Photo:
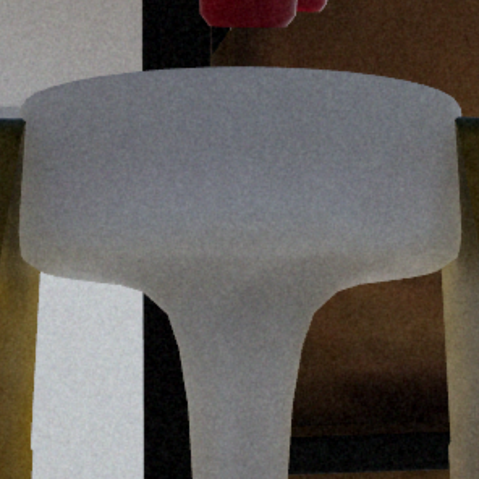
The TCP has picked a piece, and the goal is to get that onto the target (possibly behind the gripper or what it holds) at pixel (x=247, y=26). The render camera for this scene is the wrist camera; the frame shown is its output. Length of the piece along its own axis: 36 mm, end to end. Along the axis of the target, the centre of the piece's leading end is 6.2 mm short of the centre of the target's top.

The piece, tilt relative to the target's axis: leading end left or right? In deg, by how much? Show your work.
Leading end at (241, 111)
20 mm back along its center line: (240, 391)
If it were straight, that would be at (237, 385)
The difference has a component of 3.4 px right
At about 13.95 px/mm, that's 3.4 / 13.95 = 0.2 mm
Its back end leans asin(0.2 / 20) = 1° that way, so its leading end points left
Final answer: 1 degree left

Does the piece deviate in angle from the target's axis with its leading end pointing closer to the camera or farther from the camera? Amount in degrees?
15 degrees farther

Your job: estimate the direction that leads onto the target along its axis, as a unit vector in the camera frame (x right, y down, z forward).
[0.01, -1.00, 0.02]

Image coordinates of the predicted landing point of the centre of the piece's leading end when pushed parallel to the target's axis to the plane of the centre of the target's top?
(242, 27)

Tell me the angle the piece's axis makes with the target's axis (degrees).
15
